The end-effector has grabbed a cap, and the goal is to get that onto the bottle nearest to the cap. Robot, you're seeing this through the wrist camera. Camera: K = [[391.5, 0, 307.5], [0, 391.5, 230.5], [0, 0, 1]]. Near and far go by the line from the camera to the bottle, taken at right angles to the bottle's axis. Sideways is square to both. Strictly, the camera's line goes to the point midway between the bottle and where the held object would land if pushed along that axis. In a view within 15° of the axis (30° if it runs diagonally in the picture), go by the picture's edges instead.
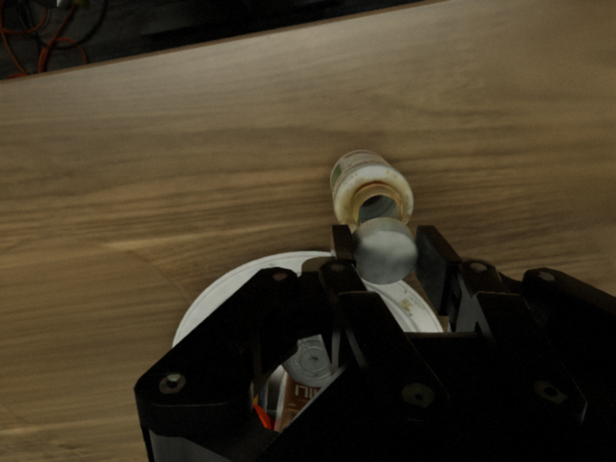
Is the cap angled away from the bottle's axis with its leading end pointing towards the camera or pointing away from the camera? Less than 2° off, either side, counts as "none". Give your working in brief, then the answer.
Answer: Leading end at (380, 245)
10 mm back along its center line: (384, 257)
If it were straight, that would be at (383, 253)
The difference has a component of 4.4 px away from the camera
At about 2.28 px/mm, that's 4.4 / 2.28 = 1.9 mm
Its rear end leans asin(1.9 / 10) = 11° that way, so its leading end points towards the camera
=> towards

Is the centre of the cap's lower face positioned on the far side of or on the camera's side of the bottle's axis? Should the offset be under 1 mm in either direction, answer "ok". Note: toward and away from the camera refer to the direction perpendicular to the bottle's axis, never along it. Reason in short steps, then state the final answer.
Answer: Leading end at (380, 245), bottle at (379, 215)
Gap along the axis ≈ 22.3 mm
Pushed straight on, it lands at (373, 229)
Its miss has a component of 9.9 px away from the camera
Scale that way ≈ 1.97 px/mm
Offset = 9.9 / 1.97 = 5.0 mm
=> far side

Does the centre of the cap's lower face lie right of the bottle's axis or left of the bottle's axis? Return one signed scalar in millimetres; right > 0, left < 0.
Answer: -5.4

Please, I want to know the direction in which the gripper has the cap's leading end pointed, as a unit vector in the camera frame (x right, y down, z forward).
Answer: [-0.02, -0.48, 0.87]

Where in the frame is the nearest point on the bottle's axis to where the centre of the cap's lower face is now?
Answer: (387, 229)

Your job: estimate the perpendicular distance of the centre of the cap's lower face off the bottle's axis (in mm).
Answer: 7.4
